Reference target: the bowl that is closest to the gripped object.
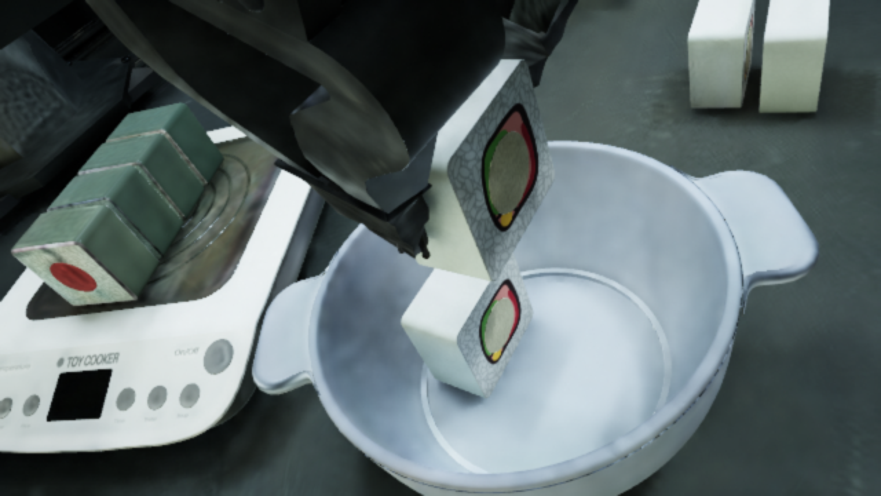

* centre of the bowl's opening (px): (502, 274)
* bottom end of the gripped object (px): (490, 222)
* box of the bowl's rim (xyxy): [316, 145, 725, 473]
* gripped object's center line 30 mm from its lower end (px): (455, 127)
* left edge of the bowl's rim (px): (316, 341)
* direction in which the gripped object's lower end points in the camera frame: [0.31, 0.66, 0.68]
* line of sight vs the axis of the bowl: 43 deg
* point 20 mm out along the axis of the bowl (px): (484, 224)
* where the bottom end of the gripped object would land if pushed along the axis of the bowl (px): (509, 275)
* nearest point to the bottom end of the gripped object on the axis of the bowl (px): (482, 221)

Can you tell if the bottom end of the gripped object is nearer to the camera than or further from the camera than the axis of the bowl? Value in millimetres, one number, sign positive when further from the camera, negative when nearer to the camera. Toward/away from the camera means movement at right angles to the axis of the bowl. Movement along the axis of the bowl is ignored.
-1.4

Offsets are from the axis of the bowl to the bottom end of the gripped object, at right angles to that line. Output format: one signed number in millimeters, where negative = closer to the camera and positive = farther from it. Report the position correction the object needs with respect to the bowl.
1.4

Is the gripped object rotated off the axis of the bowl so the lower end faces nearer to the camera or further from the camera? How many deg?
0 deg

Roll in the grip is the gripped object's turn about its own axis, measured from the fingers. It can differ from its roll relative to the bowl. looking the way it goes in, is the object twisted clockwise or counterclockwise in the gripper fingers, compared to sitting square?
counterclockwise
